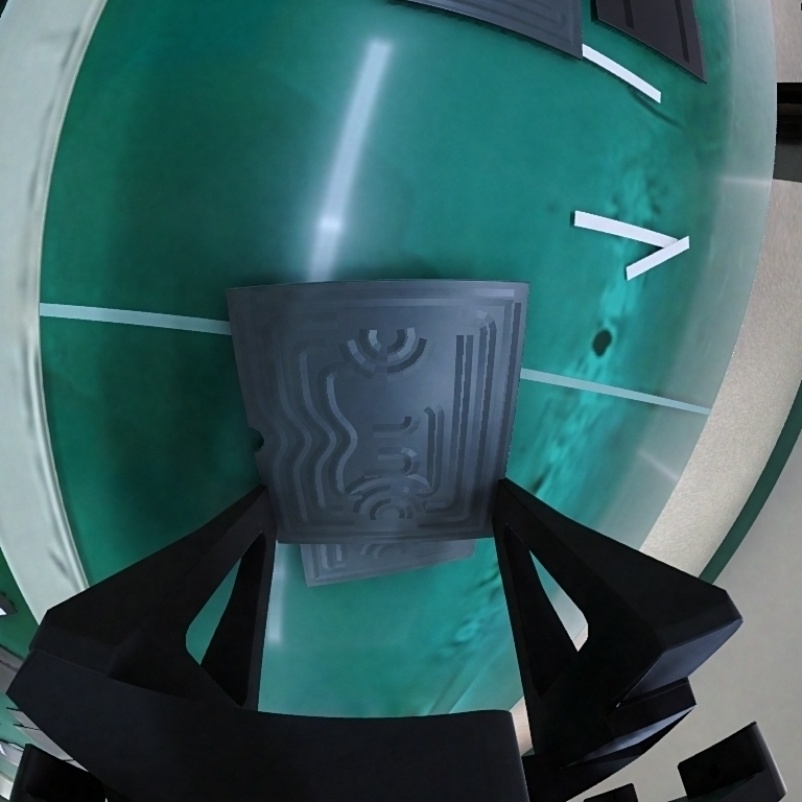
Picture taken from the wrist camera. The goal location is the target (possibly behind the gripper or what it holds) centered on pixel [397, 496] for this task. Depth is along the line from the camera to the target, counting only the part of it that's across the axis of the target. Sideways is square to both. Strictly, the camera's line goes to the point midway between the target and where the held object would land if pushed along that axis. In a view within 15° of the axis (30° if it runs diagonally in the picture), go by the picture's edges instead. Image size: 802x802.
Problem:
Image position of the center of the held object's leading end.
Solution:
(381, 433)
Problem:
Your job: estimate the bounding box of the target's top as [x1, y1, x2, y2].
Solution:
[280, 378, 507, 588]
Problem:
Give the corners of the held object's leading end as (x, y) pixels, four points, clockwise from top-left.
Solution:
(228, 288), (527, 280), (492, 533), (278, 539)
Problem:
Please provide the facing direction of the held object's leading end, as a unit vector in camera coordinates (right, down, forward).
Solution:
[-0.05, -0.45, 0.89]
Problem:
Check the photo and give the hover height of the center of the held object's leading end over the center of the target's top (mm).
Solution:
14.0 mm
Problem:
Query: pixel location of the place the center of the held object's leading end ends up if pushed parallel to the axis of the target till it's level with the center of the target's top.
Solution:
(369, 411)
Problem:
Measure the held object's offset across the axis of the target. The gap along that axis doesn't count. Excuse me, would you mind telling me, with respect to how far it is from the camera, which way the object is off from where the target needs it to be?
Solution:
Too near the camera
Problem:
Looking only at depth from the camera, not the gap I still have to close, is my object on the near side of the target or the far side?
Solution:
It's on the near side.
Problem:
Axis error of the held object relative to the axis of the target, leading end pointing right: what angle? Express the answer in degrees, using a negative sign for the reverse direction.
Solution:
13.7
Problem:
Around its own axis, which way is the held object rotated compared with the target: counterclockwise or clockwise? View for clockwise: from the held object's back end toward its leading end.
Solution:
Counterclockwise
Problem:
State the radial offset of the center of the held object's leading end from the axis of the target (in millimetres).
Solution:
34.4 mm
